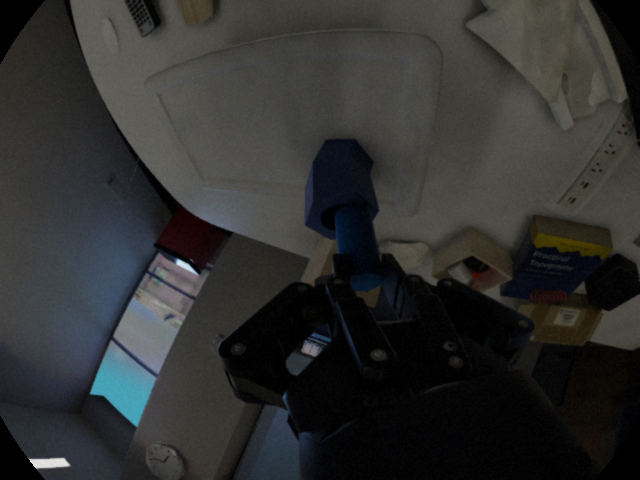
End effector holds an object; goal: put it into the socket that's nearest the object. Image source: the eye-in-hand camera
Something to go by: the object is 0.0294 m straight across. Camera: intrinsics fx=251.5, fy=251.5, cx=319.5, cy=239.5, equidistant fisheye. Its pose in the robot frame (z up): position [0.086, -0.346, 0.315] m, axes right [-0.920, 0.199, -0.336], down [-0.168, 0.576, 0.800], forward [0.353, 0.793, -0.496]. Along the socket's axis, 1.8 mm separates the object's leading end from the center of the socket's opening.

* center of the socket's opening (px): (341, 218)
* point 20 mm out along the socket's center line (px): (343, 238)

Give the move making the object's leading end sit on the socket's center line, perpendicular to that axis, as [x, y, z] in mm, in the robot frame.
[9.1, 3.5, 3.5]

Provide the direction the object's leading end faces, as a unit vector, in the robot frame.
[0.37, -0.03, -0.93]
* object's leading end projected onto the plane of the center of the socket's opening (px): (352, 214)

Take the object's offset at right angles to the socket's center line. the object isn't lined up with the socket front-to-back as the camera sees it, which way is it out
forward, toward the camera

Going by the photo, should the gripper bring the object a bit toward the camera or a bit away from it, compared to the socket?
A bit away from the camera, 4 mm.

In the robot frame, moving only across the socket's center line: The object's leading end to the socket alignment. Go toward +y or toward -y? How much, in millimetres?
+y, 4 mm

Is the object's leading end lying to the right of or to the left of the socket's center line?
right

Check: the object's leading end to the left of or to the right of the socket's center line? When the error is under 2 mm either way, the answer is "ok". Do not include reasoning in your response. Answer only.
right
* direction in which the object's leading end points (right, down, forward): [-0.04, -0.82, 0.56]

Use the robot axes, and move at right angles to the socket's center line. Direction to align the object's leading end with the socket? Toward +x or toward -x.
+x
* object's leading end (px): (352, 215)
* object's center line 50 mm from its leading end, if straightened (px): (360, 271)
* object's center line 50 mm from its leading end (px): (360, 271)
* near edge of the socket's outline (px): (339, 204)
